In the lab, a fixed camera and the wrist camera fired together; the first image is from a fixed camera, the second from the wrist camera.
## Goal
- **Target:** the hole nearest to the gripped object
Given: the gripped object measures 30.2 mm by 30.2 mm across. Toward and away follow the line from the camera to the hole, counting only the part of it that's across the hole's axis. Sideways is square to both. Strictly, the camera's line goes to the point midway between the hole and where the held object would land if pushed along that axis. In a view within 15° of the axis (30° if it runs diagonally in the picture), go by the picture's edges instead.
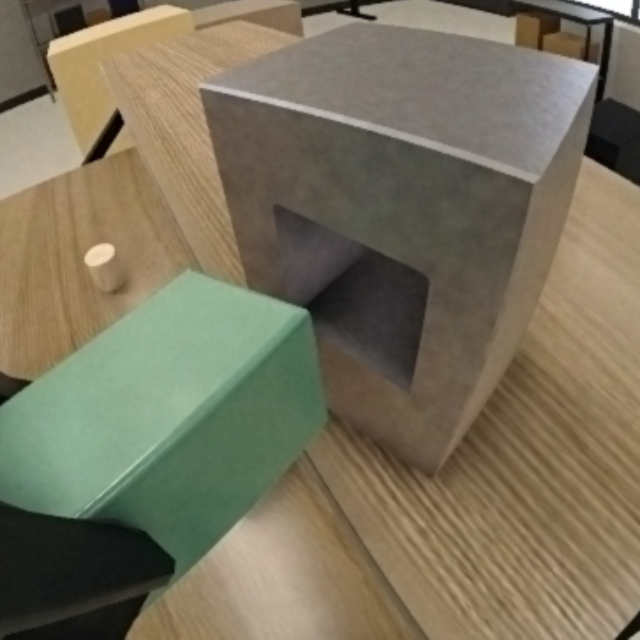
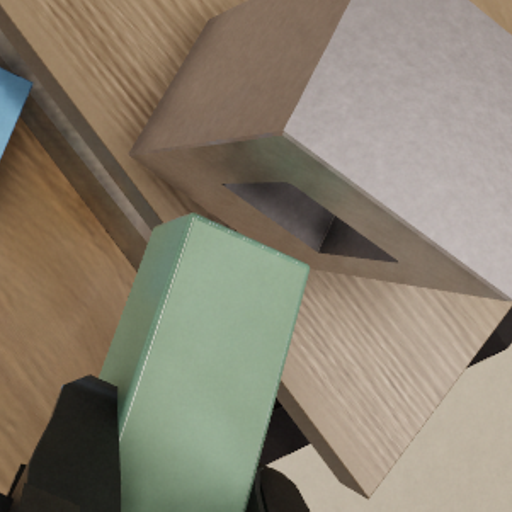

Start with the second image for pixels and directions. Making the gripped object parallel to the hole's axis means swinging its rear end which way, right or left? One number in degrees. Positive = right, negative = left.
-9

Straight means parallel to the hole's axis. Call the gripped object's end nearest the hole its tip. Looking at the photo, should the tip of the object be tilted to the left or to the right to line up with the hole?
To the right.

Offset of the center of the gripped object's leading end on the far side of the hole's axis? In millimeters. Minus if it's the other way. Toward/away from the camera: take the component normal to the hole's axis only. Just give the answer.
2

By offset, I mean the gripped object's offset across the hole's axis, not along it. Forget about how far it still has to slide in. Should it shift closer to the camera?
Yes

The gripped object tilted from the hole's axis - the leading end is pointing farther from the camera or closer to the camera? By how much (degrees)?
Farther, 1°

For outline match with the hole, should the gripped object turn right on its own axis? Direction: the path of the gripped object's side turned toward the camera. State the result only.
Yes

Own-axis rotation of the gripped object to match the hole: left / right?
Right

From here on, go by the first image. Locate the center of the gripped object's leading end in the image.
(260, 343)

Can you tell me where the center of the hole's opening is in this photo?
(344, 302)

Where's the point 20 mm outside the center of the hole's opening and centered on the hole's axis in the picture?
(266, 373)

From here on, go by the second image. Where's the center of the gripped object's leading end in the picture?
(228, 243)

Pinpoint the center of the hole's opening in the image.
(304, 220)

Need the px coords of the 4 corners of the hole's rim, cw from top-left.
(220, 183), (288, 181), (401, 263), (318, 252)

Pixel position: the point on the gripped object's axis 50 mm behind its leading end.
(155, 472)

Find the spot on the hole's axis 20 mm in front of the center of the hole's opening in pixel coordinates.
(267, 298)

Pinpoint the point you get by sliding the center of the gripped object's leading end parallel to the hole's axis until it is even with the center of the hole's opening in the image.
(253, 195)

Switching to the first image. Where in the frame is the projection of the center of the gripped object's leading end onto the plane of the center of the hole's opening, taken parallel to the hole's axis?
(305, 304)
